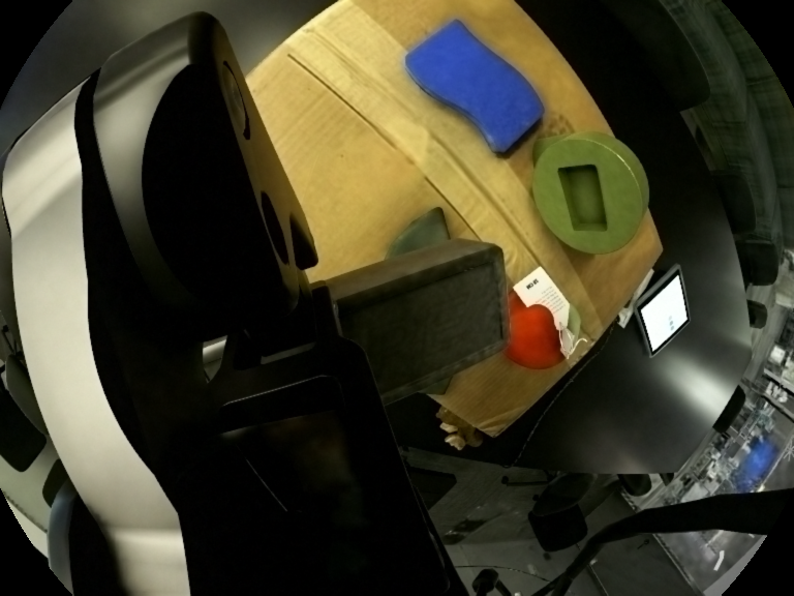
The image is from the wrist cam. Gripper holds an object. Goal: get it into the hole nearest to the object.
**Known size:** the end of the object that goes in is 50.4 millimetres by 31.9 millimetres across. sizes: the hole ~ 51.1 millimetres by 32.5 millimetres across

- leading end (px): (489, 290)
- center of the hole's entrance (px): (583, 199)
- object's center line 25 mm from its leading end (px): (444, 309)
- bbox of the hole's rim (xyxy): [556, 163, 609, 231]
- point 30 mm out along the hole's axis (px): (568, 214)
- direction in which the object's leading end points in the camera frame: [0.91, -0.34, 0.26]
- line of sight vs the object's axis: 58 deg
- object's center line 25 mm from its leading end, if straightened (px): (453, 322)
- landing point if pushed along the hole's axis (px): (586, 198)
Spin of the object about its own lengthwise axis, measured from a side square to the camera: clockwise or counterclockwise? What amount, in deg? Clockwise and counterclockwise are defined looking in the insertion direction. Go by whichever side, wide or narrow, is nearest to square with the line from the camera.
27 deg clockwise
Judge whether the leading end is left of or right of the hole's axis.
right
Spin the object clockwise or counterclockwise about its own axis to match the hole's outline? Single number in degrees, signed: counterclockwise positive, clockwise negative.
+1
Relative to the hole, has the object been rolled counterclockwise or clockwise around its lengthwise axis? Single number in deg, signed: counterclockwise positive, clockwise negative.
-1
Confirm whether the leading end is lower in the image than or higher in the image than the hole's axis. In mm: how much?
2.2 mm higher
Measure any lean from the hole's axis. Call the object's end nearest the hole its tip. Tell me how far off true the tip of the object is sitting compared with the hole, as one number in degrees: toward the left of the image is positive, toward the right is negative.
-16°
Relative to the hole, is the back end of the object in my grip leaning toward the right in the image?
No
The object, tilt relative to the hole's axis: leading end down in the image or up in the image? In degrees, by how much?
2 deg down
